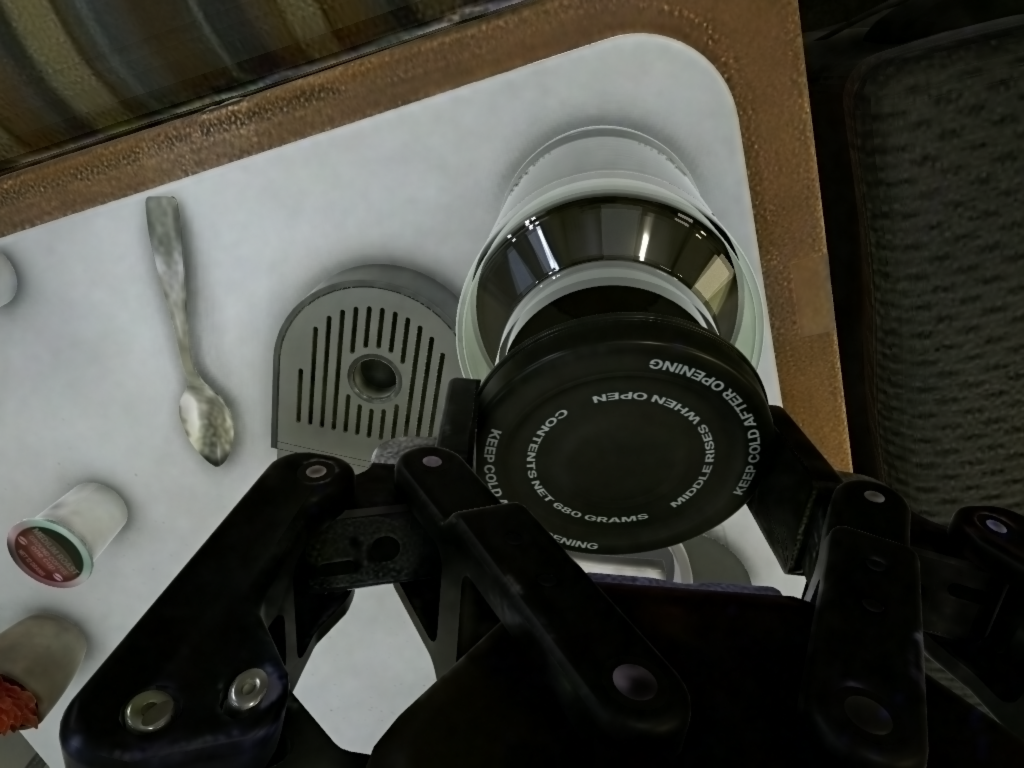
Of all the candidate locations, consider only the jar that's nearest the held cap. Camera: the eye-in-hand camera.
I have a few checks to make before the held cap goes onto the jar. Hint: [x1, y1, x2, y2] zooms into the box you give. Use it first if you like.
[370, 260, 810, 700]
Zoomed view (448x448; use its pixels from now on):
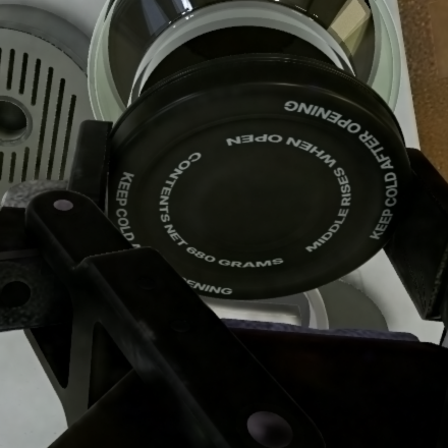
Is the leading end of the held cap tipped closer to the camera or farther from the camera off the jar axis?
Closer
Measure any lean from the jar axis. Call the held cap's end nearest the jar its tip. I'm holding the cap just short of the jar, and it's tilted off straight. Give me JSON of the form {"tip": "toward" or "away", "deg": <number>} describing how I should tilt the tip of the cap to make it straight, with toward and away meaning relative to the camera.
{"tip": "away", "deg": 14}
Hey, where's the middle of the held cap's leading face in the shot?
(250, 176)
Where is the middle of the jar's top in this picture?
(244, 132)
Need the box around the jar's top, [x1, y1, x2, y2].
[126, 18, 366, 232]
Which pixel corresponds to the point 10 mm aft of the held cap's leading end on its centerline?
(254, 209)
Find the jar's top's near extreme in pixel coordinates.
(236, 16)
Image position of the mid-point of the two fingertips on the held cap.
(241, 157)
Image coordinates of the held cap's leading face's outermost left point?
(102, 189)
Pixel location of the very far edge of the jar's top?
(251, 233)
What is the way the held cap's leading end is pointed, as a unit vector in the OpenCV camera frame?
[0.02, -0.64, 0.77]
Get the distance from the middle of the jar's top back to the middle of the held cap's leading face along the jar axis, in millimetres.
21.5 mm
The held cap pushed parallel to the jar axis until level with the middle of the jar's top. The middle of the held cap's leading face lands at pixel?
(246, 133)
